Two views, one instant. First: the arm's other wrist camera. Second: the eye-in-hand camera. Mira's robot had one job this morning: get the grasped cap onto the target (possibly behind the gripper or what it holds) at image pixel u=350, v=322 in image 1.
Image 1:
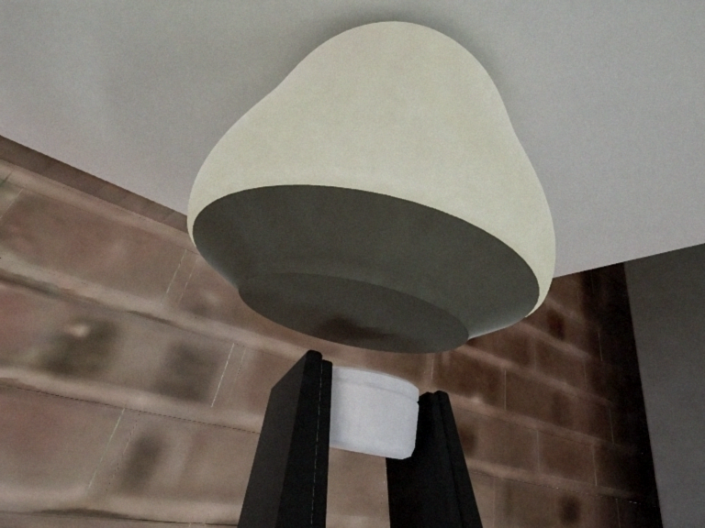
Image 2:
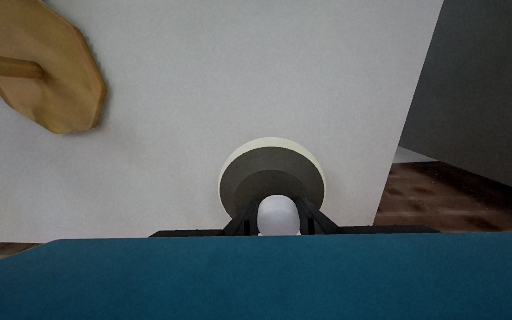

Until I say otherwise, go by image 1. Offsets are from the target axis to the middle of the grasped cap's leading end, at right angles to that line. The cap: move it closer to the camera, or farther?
Farther

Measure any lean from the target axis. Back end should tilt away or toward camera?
away

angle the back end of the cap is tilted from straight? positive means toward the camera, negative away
+4.4°

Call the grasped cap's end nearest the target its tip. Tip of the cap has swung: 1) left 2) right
1

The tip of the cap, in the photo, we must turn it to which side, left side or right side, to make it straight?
right

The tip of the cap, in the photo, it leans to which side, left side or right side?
left

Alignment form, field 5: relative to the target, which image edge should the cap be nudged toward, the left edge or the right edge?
Left edge
